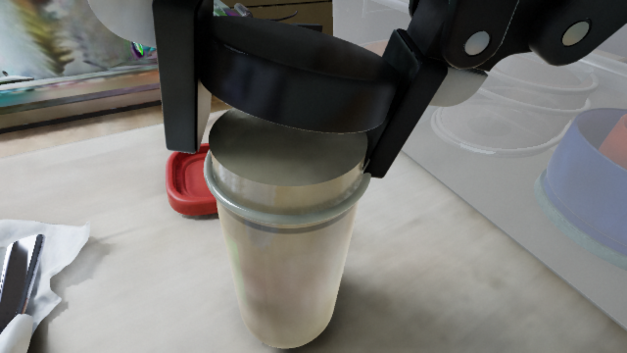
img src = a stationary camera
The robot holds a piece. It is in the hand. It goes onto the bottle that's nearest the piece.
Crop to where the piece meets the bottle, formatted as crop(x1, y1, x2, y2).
crop(130, 0, 430, 300)
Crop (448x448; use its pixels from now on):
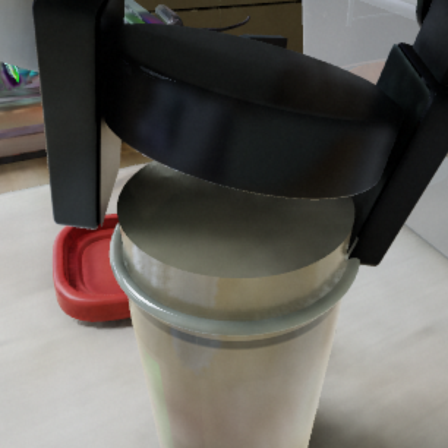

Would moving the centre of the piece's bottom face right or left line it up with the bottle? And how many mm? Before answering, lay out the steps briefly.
Lower end at (248, 131), bottle at (238, 198)
Gap along the axis ≈ 12.0 mm
Pushed straight on, it lands at (247, 188)
Its miss has a component of 8.6 px right
Scale that way ≈ 5.13 px/mm
Offset = 8.6 / 5.13 = 1.7 mm
Answer: left, 1.7 mm

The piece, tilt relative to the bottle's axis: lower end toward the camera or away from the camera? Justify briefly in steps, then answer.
If it were straight, the piece would be seen about 65° from end-on
It's seen about 72° from end-on
Its tail end leans 72 - 65 = 7° away from the camera, so its lower end points toward the camera
Answer: toward

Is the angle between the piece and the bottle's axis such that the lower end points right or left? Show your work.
Lower end at (248, 131)
10 mm back along its center line: (261, 74)
If it were straight, that would be at (250, 75)
The difference has a component of 10.8 px right
At about 5.99 px/mm, that's 10.8 / 5.99 = 1.8 mm
Its tail end leans asin(1.8 / 10) = 10° that way, so its lower end points left
Answer: left

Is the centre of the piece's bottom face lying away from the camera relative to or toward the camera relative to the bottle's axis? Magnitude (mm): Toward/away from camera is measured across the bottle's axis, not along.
away, 3.5 mm

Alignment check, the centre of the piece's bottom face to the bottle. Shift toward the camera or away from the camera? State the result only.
toward

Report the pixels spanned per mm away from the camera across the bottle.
2.9

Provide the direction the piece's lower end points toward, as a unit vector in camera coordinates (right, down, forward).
[-0.24, 0.80, 0.55]
